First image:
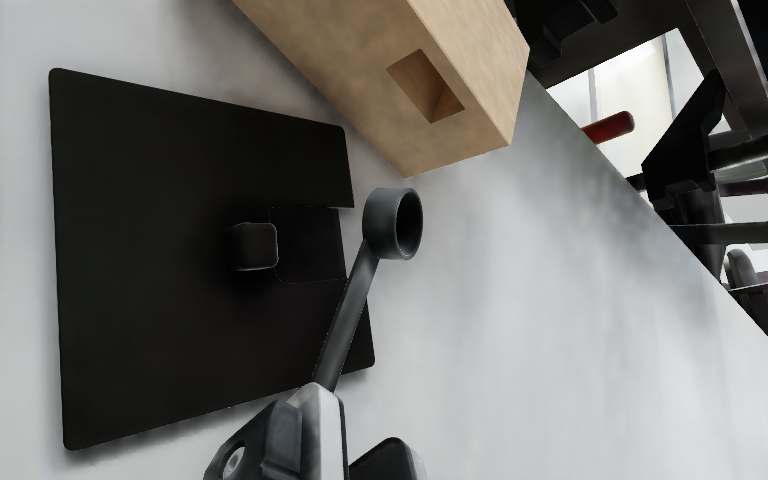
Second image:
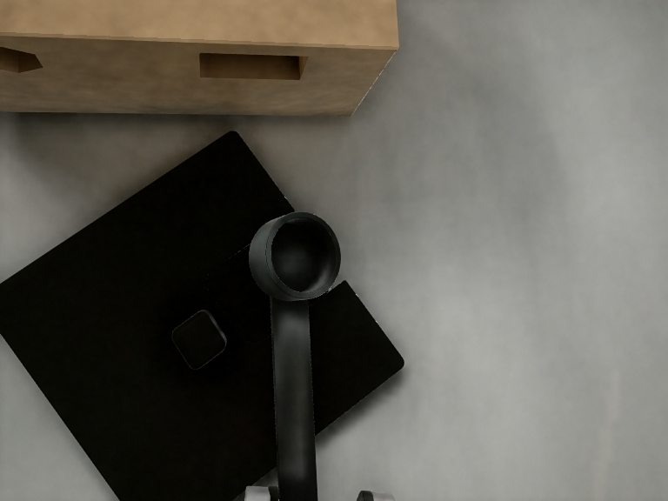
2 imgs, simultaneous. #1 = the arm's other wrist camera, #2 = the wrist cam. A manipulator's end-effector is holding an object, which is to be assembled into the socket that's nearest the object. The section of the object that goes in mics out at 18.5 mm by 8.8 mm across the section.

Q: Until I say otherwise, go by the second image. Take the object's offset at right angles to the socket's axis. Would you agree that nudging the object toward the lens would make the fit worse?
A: No
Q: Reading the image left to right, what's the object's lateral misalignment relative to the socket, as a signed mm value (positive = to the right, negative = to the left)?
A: +7.4 mm
